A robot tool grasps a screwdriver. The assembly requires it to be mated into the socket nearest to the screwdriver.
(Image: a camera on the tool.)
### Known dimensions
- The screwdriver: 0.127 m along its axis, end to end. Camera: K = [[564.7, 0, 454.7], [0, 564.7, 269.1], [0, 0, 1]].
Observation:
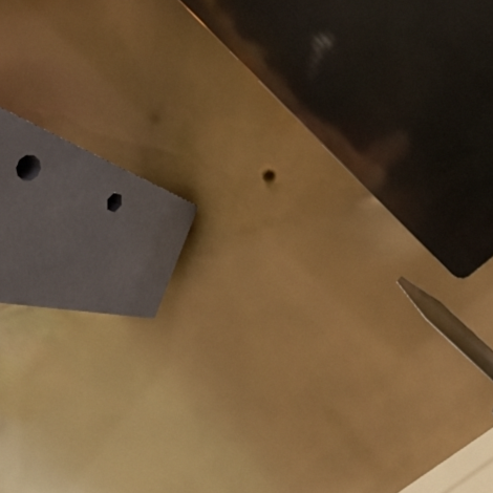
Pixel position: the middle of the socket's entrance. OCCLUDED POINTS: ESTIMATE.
(28,167)
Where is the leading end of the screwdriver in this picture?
(399,278)
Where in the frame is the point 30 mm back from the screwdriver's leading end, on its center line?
(485,358)
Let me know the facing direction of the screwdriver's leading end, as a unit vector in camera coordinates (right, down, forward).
[-0.74, -0.67, 0.06]
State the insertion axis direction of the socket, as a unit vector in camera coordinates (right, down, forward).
[-0.95, -0.30, 0.11]
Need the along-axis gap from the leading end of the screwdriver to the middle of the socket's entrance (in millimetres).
102.5 mm
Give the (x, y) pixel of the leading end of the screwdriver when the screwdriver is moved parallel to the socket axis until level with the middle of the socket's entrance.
(52,168)
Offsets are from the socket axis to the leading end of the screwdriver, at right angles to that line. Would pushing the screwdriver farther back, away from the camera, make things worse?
Yes
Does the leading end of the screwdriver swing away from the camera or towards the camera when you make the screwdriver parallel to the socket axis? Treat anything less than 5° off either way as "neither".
neither
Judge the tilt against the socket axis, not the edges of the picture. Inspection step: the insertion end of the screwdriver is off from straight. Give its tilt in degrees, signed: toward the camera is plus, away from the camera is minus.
3.5°
